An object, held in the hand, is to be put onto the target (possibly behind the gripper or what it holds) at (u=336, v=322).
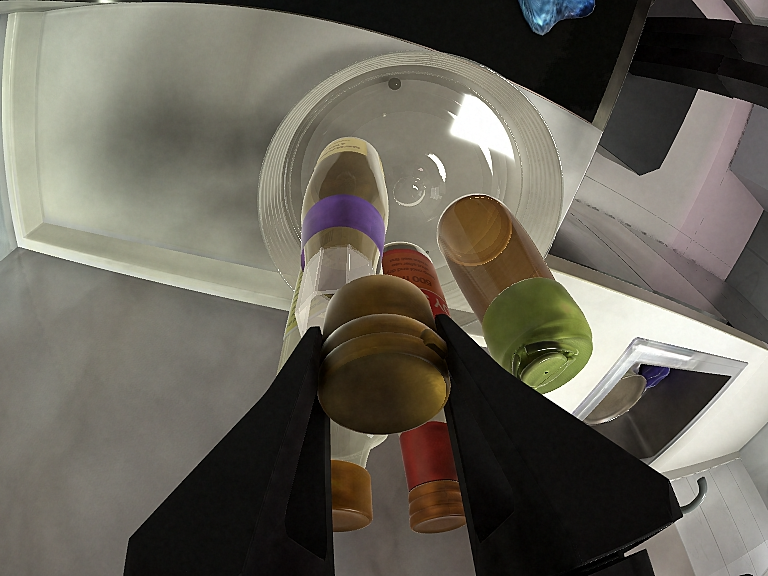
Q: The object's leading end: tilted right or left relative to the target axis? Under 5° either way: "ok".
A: ok
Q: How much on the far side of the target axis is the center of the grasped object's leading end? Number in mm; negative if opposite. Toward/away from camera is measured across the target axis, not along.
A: -4.3
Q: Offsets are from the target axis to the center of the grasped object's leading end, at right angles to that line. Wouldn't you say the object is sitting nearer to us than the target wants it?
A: Yes
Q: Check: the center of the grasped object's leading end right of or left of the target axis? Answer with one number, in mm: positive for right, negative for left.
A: 13.6
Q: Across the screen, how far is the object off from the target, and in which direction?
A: 13.6 mm to the right
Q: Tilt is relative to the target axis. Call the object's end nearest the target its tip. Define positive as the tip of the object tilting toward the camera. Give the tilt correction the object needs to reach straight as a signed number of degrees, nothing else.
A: 3
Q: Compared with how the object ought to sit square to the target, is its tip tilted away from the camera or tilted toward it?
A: Away from the camera
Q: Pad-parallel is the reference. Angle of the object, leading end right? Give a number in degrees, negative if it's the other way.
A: 1
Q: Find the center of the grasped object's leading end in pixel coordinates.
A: (378, 319)
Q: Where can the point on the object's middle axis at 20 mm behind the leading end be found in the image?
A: (381, 362)
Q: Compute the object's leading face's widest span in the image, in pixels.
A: 106 px
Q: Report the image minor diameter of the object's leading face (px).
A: 85 px
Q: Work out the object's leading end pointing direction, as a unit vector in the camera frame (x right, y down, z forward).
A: [-0.06, -0.53, 0.85]
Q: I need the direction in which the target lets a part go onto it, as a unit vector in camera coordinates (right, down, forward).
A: [-0.06, -0.56, 0.82]
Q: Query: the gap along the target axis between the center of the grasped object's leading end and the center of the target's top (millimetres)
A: 3.6 mm
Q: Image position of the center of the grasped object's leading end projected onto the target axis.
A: (336, 329)
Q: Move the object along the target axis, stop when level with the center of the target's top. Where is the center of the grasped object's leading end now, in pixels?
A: (377, 312)
